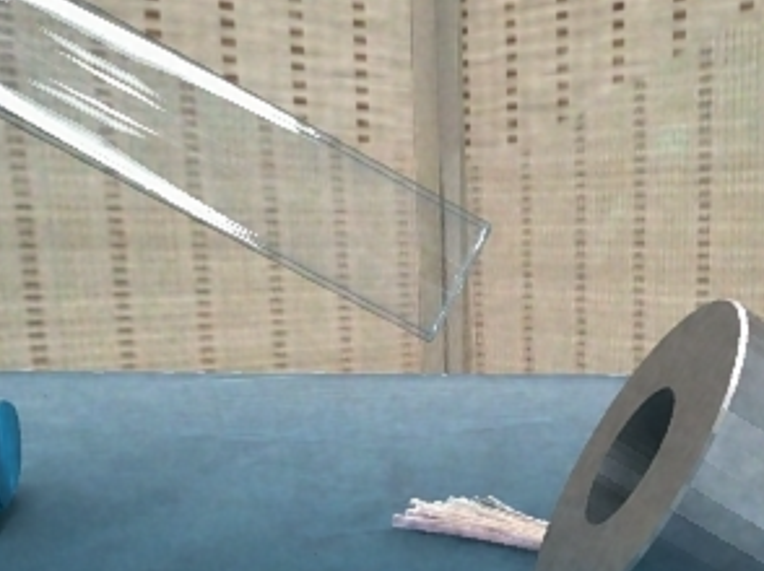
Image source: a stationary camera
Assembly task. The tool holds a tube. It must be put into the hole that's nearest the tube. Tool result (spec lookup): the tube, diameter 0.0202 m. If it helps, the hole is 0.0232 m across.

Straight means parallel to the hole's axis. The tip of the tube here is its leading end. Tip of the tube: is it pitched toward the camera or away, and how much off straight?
Toward, 4°
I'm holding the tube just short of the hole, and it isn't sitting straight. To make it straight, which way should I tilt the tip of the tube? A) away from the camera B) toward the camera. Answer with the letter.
A
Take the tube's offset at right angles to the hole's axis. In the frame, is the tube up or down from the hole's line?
It's up from the line in the frame.
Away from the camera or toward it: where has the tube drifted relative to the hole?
Away from it
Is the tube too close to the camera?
No.
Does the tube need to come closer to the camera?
Yes.
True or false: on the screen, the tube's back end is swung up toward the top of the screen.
False
